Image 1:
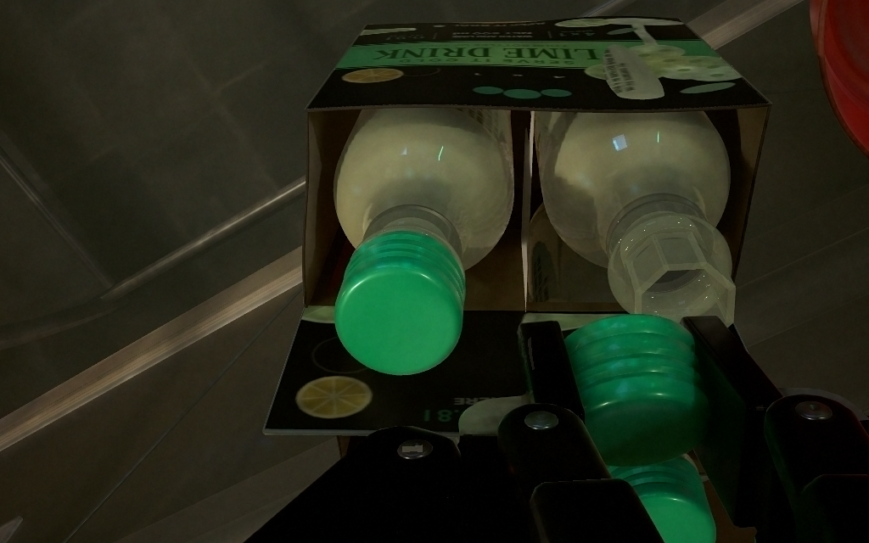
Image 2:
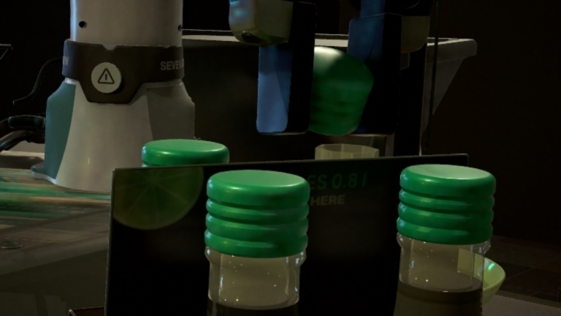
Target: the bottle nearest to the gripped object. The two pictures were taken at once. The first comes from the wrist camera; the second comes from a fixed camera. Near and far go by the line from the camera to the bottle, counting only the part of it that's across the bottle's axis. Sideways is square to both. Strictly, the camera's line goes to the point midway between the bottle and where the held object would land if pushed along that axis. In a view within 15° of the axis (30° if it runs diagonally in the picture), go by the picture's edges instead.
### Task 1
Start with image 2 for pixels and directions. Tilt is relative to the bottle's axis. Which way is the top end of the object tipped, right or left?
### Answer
It's tipped right.
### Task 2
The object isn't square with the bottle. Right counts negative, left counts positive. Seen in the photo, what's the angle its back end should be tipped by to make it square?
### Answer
14.3°
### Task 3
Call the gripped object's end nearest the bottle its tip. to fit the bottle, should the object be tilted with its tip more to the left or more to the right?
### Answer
right
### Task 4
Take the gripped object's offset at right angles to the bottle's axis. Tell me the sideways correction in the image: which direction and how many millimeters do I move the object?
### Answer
Right, 9.7 mm
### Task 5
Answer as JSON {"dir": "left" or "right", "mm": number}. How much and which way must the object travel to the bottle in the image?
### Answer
{"dir": "right", "mm": 9.7}
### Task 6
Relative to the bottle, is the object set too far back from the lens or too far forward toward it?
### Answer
Too far forward toward the lens, 8.9 mm.
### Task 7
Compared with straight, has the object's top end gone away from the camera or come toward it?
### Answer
Toward
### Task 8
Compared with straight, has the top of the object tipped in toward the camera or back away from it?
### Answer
It has tipped 21.3 degrees in toward the camera.
